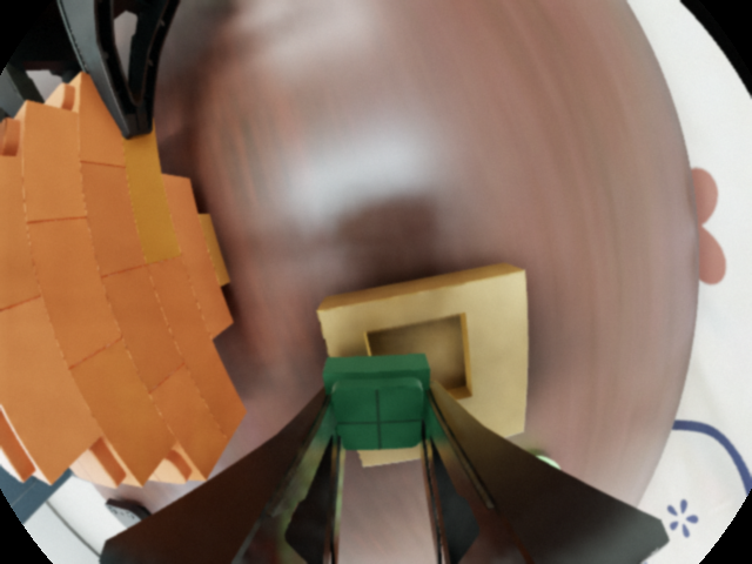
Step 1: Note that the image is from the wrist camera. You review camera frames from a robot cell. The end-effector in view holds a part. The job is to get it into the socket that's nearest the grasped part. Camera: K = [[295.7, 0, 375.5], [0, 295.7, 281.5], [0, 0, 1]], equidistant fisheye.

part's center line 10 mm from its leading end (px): [378, 413]
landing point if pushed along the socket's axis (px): [377, 379]
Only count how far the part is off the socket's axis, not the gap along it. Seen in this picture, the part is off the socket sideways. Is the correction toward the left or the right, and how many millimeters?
Toward the right, 17.0 mm
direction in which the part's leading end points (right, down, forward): [-0.01, -0.27, 0.96]
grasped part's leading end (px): [378, 394]
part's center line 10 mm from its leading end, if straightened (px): [378, 412]
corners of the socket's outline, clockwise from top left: [363, 332], [465, 312], [472, 396], [382, 414]
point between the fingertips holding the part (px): [377, 399]
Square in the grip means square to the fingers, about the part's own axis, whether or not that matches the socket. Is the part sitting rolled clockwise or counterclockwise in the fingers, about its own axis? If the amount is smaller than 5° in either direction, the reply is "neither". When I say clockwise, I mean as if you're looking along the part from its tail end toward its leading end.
neither
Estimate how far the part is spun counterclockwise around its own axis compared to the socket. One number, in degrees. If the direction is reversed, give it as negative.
-8.4
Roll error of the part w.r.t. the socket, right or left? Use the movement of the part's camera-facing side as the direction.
right
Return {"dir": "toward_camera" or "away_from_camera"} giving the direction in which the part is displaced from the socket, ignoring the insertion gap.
{"dir": "away_from_camera"}
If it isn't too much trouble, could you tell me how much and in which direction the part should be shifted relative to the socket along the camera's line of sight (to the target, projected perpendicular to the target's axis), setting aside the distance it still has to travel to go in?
1.5 mm toward the camera
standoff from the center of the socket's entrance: 0.0108 m
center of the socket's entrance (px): [422, 367]
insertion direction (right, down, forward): [-0.01, -0.21, 0.98]
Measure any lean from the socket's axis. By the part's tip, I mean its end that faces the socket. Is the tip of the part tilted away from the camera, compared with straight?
No
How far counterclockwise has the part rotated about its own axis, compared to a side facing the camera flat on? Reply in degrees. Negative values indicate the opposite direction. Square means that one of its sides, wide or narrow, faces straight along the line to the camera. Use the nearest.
1.2
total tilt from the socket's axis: 3.6°
